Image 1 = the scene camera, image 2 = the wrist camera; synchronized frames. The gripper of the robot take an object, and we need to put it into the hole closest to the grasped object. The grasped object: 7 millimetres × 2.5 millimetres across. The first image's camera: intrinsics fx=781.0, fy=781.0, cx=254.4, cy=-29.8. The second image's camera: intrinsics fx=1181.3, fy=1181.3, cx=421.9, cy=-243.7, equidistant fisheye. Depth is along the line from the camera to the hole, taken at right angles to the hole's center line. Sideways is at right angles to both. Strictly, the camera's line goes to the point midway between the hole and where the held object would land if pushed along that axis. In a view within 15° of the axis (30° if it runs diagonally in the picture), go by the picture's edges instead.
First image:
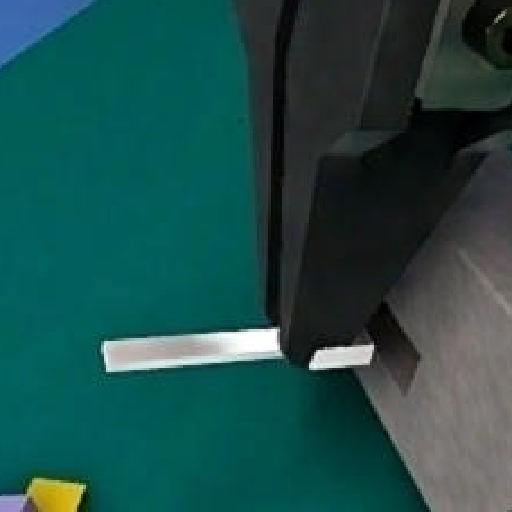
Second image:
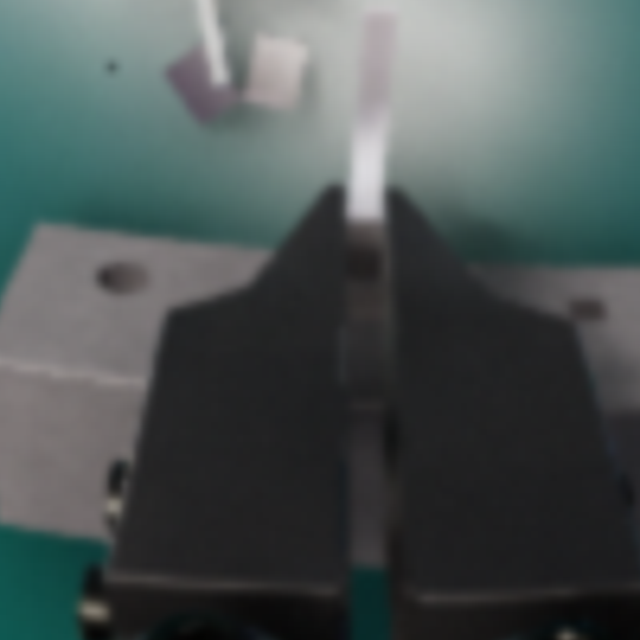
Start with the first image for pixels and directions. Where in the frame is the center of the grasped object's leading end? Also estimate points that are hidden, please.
(357,330)
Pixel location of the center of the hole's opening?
(391,342)
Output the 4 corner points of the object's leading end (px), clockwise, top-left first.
(347,299), (374,344), (369,364), (342,317)
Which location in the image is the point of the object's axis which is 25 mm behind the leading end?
(136,347)
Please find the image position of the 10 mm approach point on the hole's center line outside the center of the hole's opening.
(313,345)
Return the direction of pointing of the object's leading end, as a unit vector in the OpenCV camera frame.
[0.93, 0.10, 0.36]
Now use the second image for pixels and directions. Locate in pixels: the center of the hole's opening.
(357,301)
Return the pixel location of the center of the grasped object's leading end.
(359,272)
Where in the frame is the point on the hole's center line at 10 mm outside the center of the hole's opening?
(364,222)
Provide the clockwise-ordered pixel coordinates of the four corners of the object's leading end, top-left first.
(323,263), (394,268), (395,281), (323,277)
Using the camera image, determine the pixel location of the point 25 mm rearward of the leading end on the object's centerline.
(378,43)
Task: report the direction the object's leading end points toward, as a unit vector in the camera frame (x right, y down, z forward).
[-0.09, 0.99, 0.13]
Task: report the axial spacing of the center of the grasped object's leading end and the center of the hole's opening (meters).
0.0051 m
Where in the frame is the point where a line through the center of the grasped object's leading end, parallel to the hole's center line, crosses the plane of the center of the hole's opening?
(355,312)
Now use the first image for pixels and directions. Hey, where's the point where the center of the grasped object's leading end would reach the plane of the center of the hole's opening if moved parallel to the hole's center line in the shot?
(396,329)
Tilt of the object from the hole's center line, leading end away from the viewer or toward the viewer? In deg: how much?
Toward, 2°
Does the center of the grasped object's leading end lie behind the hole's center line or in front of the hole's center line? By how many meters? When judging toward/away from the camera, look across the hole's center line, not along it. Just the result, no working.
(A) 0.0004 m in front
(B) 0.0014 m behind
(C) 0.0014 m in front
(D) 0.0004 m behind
C
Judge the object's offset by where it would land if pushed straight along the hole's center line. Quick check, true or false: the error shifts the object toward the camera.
True
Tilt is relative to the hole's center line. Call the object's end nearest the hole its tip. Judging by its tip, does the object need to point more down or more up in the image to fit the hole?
down
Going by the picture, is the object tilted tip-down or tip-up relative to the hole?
tip-up
